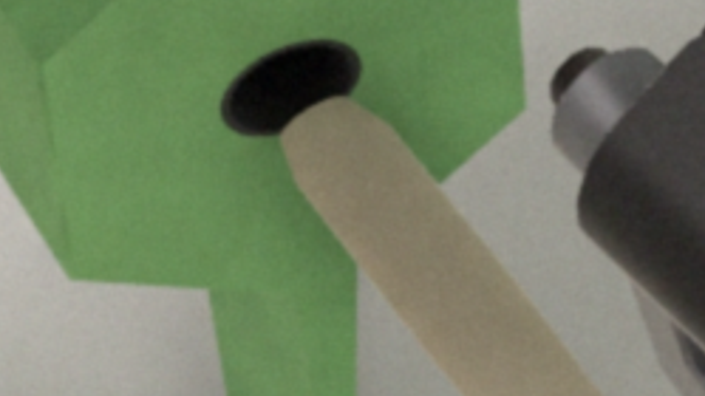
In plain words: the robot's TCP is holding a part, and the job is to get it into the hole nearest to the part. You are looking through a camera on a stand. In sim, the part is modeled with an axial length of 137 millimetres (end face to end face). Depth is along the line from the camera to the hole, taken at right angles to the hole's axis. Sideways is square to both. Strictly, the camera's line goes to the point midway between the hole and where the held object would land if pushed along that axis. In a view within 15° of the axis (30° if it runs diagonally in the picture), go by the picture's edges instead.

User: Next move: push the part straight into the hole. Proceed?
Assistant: Not yet. Swing the part's rear end 2.2° to the left and 17.1° nearer to the camera, pivoting on its leading end. Then guide it straight in.
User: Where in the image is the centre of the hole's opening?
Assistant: (291,88)
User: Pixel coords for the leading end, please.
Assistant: (310,113)
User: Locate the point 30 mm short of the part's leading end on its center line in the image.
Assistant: (481,330)
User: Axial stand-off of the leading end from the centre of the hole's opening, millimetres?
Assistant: 4 mm
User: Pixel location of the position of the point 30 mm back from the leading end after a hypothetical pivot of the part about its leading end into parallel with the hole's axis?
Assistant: (443,297)
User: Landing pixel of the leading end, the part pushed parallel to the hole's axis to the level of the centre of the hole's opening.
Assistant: (293,90)
